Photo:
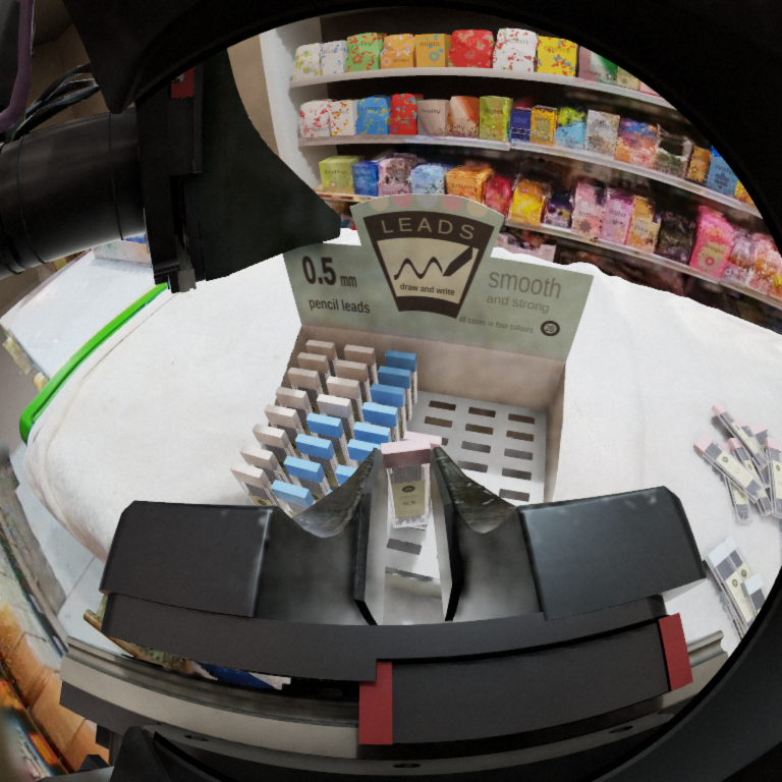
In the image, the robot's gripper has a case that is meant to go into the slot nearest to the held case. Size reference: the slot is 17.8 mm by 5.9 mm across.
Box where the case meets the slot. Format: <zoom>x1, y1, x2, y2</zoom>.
<zoom>360, 470, 470, 580</zoom>
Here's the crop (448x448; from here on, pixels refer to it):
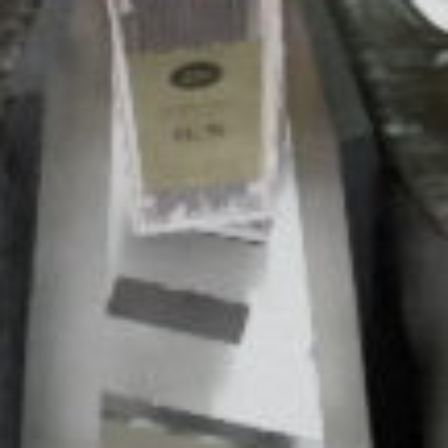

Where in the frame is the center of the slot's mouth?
(205, 213)

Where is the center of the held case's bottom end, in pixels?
(202, 210)

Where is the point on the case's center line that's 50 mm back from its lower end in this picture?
(191, 25)

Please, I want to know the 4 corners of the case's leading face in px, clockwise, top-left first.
(130, 199), (268, 182), (274, 221), (134, 238)

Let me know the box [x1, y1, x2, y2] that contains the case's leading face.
[130, 182, 274, 238]

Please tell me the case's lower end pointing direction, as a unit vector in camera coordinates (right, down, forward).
[0.06, 0.66, 0.75]

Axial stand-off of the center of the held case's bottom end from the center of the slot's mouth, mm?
1.1 mm

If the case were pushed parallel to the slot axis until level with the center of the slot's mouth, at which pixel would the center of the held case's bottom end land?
(202, 214)

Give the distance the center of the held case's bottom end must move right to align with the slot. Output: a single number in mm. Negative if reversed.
0.5

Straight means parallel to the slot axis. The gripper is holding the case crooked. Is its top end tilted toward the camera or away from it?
toward

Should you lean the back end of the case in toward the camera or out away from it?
away

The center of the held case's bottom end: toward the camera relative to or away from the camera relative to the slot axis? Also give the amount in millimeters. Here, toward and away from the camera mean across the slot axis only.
toward, 0.1 mm

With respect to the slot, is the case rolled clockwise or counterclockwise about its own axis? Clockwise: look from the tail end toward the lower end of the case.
counterclockwise

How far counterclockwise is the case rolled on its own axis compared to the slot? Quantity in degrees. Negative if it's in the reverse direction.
21
